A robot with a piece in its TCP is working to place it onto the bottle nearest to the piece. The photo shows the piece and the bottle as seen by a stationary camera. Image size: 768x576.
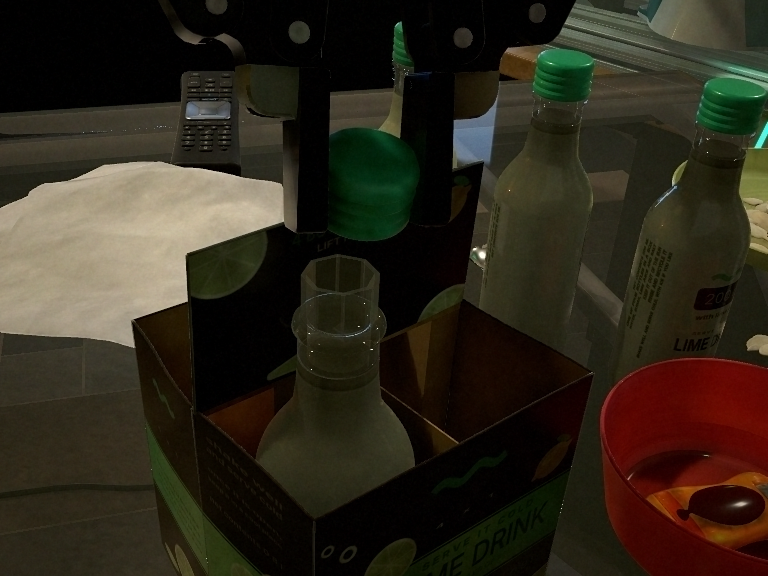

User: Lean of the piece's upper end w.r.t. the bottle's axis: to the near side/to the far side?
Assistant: Near side
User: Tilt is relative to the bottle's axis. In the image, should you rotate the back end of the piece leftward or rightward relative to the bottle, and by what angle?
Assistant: Leftward, 6.7°
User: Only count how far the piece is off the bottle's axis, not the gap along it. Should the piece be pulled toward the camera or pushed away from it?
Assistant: pulled
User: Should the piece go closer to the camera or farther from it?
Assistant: Closer
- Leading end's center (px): (359, 209)
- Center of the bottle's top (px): (340, 274)
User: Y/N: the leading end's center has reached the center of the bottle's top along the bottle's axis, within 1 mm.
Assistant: No
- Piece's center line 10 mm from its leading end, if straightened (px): (360, 173)
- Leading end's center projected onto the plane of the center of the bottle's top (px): (357, 267)
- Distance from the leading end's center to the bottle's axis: 5.7 mm
